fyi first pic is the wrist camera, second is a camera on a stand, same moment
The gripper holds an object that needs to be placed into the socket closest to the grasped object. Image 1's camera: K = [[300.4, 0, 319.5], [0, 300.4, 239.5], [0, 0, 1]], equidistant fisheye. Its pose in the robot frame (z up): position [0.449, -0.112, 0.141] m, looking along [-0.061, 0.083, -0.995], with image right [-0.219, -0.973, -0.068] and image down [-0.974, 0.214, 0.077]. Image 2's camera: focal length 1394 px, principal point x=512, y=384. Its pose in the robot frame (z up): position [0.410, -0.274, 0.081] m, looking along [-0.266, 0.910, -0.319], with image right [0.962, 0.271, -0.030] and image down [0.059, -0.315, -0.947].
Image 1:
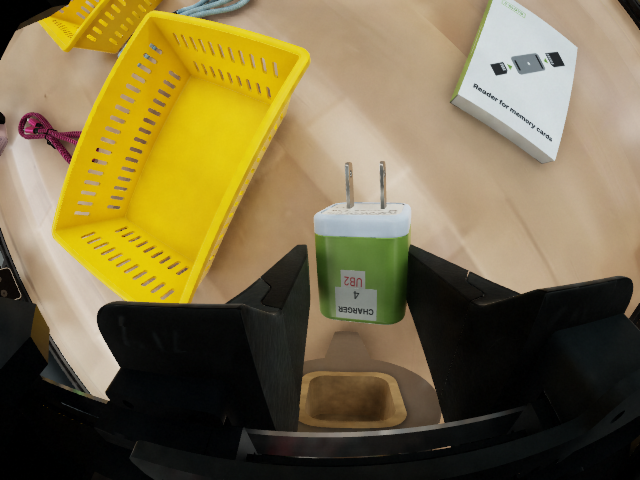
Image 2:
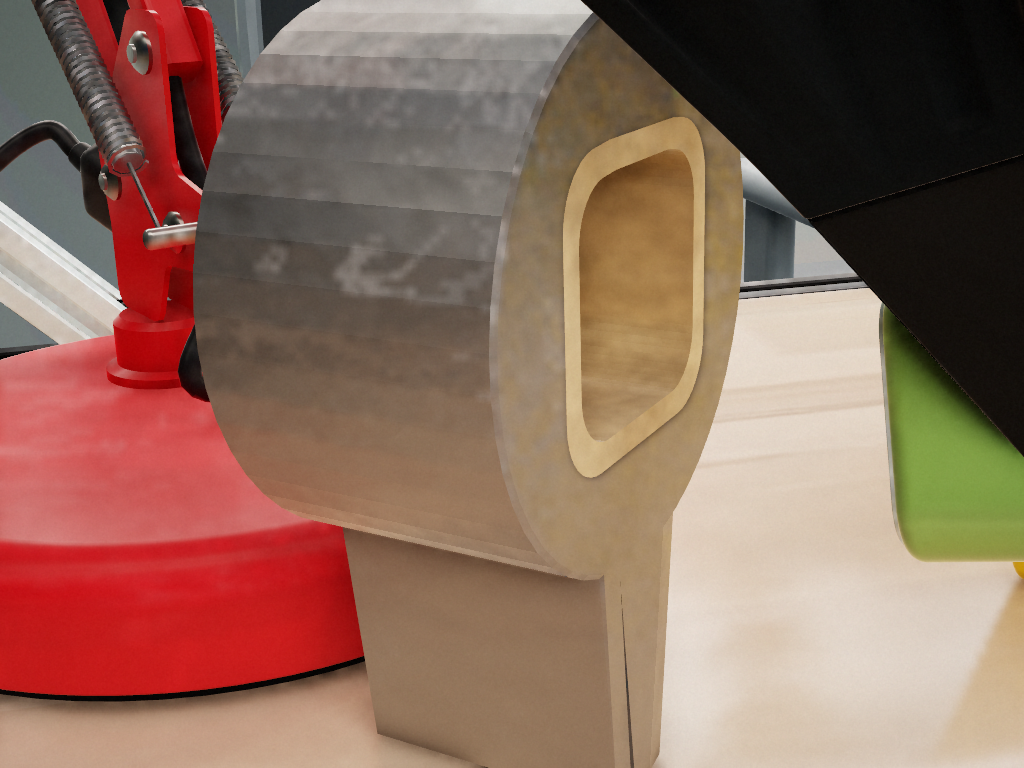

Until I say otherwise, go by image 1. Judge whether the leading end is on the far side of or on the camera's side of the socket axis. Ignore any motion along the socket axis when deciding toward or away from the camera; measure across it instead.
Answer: far side

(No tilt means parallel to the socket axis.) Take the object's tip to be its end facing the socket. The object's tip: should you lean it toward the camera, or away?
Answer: toward

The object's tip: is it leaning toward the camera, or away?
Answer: away

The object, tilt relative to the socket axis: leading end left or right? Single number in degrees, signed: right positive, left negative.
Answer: 2.9

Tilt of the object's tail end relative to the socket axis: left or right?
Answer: left

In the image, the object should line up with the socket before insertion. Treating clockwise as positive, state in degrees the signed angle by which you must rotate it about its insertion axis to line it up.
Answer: -16.1°

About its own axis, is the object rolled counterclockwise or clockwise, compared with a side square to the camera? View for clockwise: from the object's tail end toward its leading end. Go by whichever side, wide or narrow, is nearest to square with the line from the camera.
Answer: clockwise
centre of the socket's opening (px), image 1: x=349, y=396
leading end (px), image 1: x=366, y=305
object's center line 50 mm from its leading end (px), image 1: x=364, y=178
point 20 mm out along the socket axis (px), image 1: x=352, y=354
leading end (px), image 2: x=914, y=416
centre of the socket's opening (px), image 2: x=641, y=292
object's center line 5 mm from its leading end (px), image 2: x=958, y=414
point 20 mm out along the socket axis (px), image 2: x=789, y=308
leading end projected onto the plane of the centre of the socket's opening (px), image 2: x=625, y=375
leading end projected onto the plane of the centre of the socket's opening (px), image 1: x=360, y=384

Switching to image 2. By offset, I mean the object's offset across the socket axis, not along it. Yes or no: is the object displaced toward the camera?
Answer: Yes

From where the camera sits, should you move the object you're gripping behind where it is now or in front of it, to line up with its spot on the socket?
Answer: Behind
